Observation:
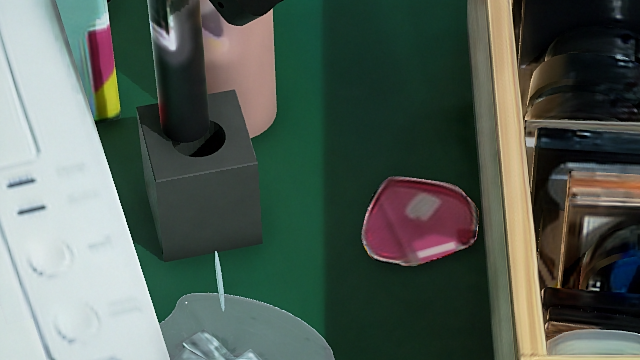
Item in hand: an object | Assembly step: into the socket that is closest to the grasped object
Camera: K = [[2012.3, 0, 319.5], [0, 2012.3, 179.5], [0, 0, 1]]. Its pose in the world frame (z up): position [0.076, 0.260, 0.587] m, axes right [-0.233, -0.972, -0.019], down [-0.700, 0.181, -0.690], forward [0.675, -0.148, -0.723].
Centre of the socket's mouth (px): x=198, y=137
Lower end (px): x=185, y=126
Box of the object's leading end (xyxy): [161, 109, 210, 143]
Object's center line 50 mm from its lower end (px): x=176, y=28
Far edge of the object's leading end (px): x=184, y=109
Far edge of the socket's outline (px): x=196, y=118
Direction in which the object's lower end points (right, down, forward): [0.02, 0.69, 0.72]
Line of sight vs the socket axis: 45 degrees
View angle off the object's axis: 46 degrees
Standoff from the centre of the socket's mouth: 0.11 cm
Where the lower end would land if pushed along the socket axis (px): x=185, y=128
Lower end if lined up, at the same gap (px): x=198, y=135
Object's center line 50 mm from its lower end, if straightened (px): x=176, y=29
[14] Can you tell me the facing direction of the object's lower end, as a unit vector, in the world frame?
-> [0.00, 0.00, -1.00]
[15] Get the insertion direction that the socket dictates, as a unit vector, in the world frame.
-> [0.00, 0.00, -1.00]
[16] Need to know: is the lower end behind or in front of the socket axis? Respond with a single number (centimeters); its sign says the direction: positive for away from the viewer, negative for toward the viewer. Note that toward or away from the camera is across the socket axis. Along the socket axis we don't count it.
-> 0.56
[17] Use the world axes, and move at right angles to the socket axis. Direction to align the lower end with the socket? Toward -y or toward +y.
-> -y
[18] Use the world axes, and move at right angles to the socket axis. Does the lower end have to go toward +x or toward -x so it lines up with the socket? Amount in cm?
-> -x, 0.61 cm
